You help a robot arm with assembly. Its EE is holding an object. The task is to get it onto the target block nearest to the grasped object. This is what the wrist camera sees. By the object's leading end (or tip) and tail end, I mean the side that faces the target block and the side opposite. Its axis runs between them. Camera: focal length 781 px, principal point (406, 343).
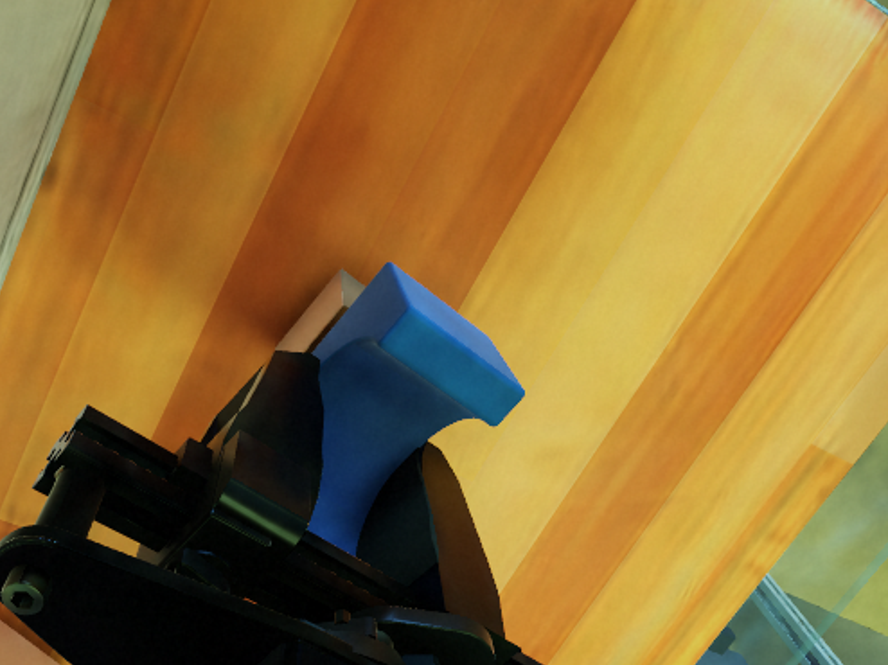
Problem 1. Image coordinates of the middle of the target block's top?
(352, 385)
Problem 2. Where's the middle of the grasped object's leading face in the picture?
(353, 401)
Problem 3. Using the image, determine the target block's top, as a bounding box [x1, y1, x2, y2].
[264, 302, 439, 461]
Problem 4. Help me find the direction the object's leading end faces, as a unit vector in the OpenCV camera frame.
[-0.17, -0.38, 0.91]
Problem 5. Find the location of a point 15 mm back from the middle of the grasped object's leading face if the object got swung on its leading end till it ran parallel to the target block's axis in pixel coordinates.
(356, 433)
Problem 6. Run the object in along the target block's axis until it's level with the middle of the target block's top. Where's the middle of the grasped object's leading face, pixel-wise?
(351, 377)
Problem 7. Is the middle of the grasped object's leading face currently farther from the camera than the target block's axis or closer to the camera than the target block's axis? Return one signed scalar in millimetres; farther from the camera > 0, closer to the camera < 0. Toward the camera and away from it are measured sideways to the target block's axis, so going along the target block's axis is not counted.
-2
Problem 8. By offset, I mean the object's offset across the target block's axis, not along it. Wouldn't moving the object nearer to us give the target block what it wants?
No
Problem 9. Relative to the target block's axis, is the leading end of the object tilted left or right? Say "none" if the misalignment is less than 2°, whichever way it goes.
left
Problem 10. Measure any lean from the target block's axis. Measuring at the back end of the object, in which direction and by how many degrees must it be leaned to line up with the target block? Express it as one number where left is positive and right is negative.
+5°
